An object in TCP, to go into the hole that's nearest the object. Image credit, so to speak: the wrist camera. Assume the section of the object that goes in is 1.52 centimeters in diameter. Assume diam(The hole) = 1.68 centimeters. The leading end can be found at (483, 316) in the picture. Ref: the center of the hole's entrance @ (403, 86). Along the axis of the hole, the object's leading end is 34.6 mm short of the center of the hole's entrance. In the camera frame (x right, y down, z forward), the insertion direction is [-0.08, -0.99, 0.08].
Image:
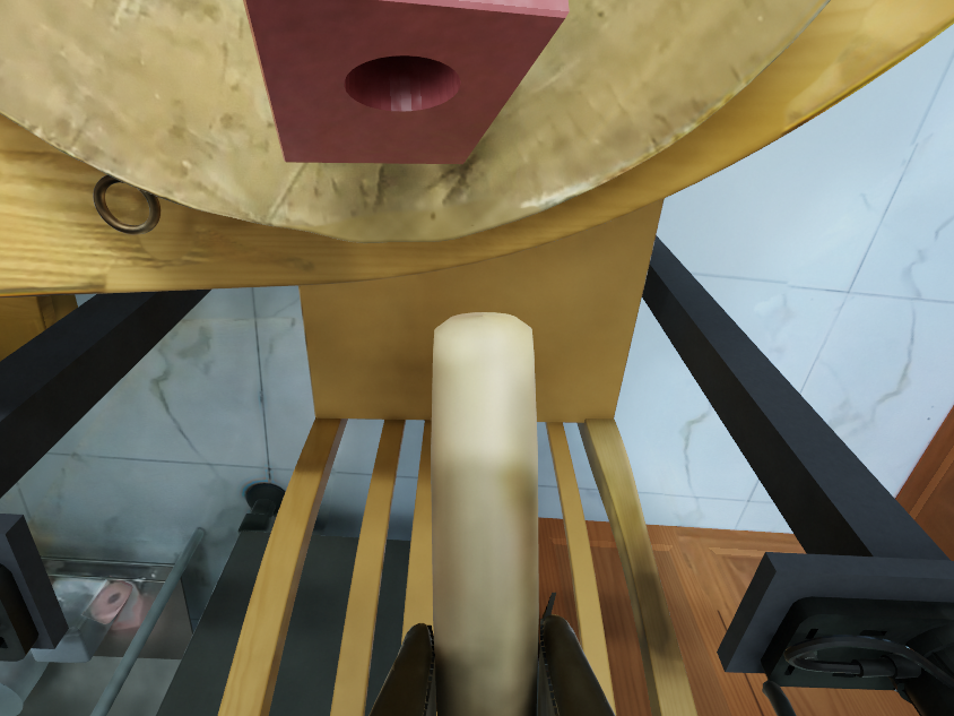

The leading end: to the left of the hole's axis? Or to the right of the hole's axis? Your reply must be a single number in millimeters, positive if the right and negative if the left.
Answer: 9
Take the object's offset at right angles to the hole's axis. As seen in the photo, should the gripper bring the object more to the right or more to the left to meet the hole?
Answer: It should bring it more to the left.
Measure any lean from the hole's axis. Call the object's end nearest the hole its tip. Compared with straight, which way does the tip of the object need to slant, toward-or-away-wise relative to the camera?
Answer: Away from the camera
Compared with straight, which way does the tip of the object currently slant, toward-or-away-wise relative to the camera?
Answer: Toward the camera
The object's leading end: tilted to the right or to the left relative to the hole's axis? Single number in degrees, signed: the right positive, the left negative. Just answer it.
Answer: 3.4
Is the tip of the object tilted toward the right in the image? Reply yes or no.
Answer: yes
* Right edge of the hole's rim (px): (460, 83)
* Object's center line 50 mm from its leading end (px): (485, 635)
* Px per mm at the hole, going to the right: 6.9
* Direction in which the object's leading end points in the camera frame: [-0.01, -0.99, -0.17]
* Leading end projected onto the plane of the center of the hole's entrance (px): (462, 73)
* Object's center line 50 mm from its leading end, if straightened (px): (515, 698)
